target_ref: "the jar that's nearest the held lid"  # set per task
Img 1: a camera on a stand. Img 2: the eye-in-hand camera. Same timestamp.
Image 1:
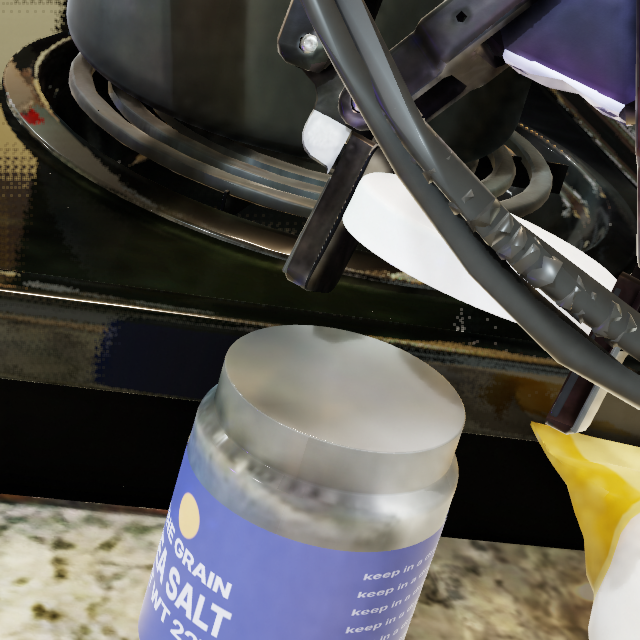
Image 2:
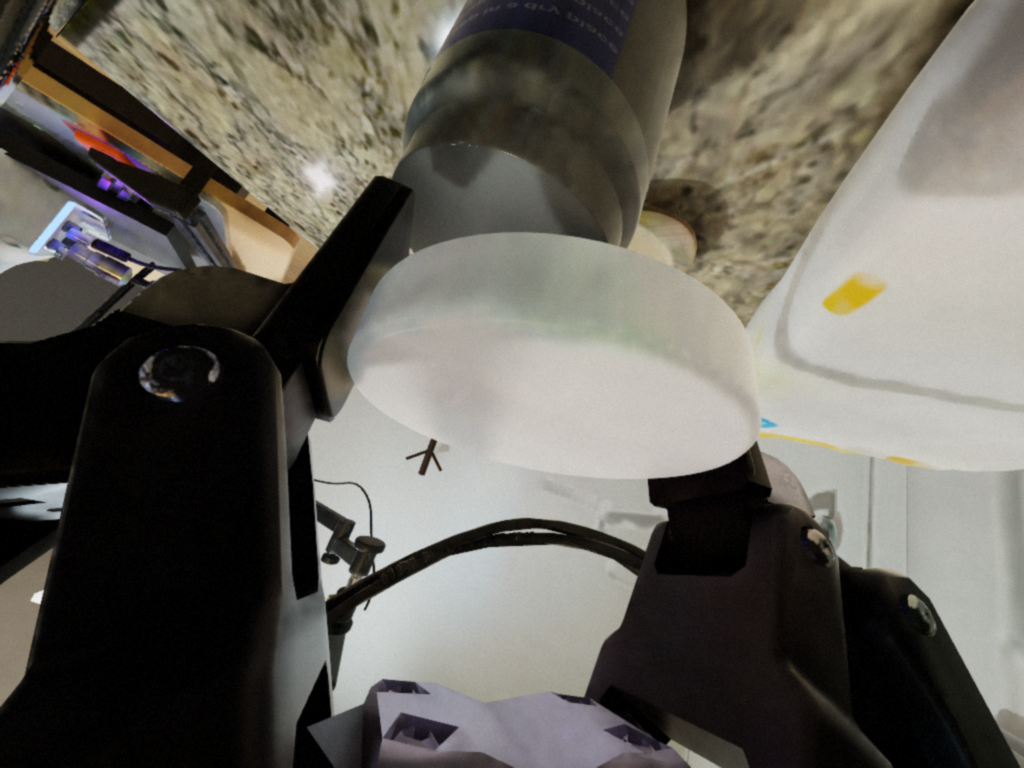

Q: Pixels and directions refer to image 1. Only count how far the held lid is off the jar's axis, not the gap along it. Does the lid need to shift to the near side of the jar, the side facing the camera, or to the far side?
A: near
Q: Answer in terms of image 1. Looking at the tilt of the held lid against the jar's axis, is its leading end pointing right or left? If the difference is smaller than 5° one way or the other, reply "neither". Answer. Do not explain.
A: Left
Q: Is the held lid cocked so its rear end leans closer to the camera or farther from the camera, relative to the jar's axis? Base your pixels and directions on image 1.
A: Farther
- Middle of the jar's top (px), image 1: (346, 383)
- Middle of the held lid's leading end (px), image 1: (472, 273)
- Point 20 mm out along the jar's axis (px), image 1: (368, 307)
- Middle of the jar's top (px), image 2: (497, 258)
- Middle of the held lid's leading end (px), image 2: (541, 378)
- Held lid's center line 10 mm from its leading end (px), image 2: (532, 427)
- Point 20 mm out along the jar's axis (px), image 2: (470, 325)
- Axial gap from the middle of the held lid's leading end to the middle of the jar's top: 30.9 mm
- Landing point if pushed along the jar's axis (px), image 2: (583, 251)
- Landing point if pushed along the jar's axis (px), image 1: (435, 389)
